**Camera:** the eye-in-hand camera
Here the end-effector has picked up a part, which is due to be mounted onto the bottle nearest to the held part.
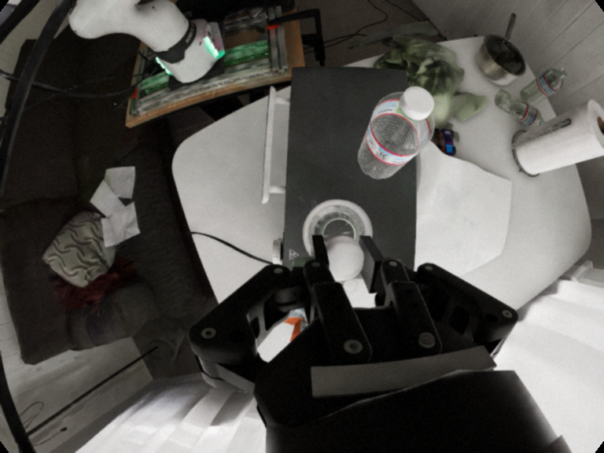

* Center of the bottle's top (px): [338, 235]
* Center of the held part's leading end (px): [341, 255]
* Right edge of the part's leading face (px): [361, 254]
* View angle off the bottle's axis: 1.9°
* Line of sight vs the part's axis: 25.1°
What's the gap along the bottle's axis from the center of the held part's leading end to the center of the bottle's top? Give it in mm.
Hard to tell from nearly end-on: probably 11 to 31 mm. A look from the side would settle it.
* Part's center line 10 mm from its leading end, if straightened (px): [341, 256]
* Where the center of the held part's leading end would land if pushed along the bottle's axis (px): [340, 251]
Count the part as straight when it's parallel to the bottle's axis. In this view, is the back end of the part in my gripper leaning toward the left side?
No
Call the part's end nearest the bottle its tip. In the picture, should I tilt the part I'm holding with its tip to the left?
No
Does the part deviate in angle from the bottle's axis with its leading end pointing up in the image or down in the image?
Up
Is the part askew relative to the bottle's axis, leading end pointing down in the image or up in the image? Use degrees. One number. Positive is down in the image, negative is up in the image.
-17.0
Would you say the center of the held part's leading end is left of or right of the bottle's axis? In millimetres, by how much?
Right, 0.9 mm
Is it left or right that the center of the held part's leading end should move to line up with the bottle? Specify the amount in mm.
Left, 0.9 mm
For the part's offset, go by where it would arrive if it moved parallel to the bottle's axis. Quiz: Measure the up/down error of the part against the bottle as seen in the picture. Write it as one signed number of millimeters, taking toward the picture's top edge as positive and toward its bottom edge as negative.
-12.6 mm
